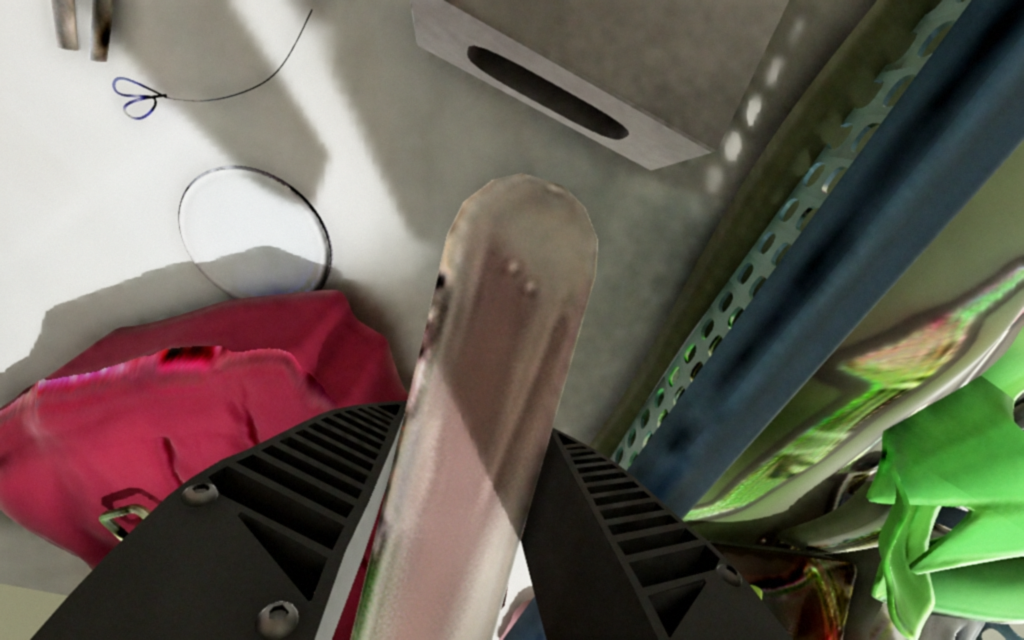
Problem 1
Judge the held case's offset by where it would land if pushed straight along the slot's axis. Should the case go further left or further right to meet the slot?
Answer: left

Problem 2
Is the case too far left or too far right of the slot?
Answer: right

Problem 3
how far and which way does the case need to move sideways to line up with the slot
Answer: 5.6 mm left

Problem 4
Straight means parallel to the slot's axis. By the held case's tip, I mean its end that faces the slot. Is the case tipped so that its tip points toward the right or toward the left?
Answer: Its tip points toward the left.

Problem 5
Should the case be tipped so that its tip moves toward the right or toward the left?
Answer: Its tip should move toward the right.
